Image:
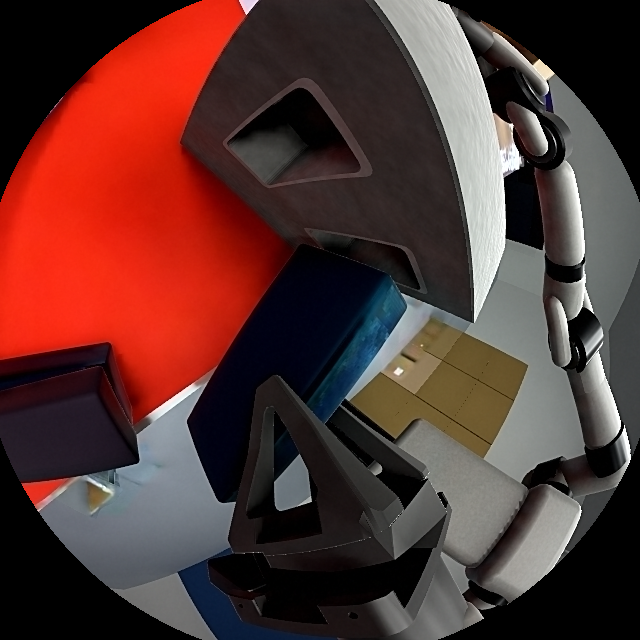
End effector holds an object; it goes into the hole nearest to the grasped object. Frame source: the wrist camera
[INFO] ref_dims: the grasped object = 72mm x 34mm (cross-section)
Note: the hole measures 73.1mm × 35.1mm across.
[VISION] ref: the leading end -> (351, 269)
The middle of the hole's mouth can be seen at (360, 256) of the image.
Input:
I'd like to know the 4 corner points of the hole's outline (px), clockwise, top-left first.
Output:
(307, 229), (404, 248), (421, 291), (334, 261)
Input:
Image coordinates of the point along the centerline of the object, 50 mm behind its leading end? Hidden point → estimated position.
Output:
(301, 340)
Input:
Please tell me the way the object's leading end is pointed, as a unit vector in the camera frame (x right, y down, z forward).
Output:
[0.57, -0.82, -0.01]
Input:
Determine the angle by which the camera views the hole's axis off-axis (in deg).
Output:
68°
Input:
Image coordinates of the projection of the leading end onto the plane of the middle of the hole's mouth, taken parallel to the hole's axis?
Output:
(360, 256)
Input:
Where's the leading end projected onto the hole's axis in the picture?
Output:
(351, 268)
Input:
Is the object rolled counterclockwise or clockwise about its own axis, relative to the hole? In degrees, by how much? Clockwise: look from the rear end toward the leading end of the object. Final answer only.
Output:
Clockwise, 1°
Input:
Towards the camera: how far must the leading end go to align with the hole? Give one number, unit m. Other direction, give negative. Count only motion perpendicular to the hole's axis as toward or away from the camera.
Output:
0.0002
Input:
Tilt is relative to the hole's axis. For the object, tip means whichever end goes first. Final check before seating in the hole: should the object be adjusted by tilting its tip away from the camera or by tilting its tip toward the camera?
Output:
It should be adjusted by tilting its tip 4° away from the camera.
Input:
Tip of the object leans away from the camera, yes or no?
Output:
No
